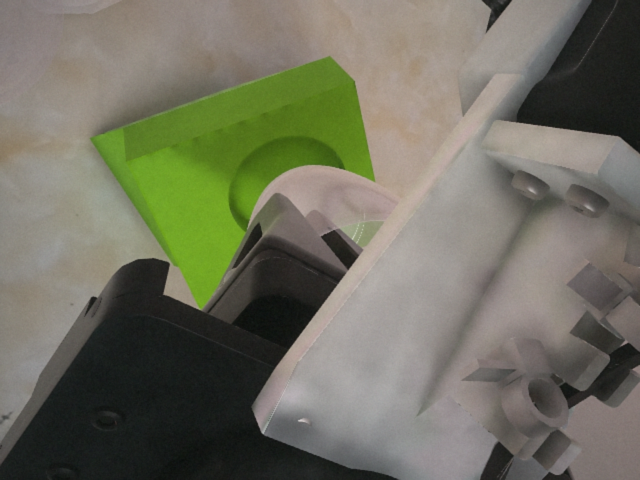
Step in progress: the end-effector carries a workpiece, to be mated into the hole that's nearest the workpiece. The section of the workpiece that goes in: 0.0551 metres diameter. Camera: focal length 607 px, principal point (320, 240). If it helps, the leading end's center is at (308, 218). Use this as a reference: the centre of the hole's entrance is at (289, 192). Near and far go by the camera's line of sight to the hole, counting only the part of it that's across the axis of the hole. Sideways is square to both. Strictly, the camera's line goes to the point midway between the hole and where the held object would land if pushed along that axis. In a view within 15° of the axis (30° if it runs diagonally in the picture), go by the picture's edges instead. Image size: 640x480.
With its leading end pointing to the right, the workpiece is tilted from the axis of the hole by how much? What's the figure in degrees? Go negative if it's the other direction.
0
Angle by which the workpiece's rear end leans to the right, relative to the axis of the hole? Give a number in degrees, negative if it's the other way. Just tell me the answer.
0
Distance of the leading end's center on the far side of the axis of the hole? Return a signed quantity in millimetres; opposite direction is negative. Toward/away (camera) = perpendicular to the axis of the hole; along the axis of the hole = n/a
-4.0
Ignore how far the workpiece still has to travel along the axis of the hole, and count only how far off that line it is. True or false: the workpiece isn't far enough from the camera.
True
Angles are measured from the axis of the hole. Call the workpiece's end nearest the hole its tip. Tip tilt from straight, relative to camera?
9° away from the camera.
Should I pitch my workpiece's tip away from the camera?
No.
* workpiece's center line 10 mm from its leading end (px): (314, 227)
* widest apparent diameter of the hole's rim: 122 px
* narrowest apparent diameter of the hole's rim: 103 px
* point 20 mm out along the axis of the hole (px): (300, 214)
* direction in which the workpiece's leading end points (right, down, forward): [-0.23, -0.43, 0.87]
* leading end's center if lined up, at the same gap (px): (307, 227)
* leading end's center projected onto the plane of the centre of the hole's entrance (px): (290, 183)
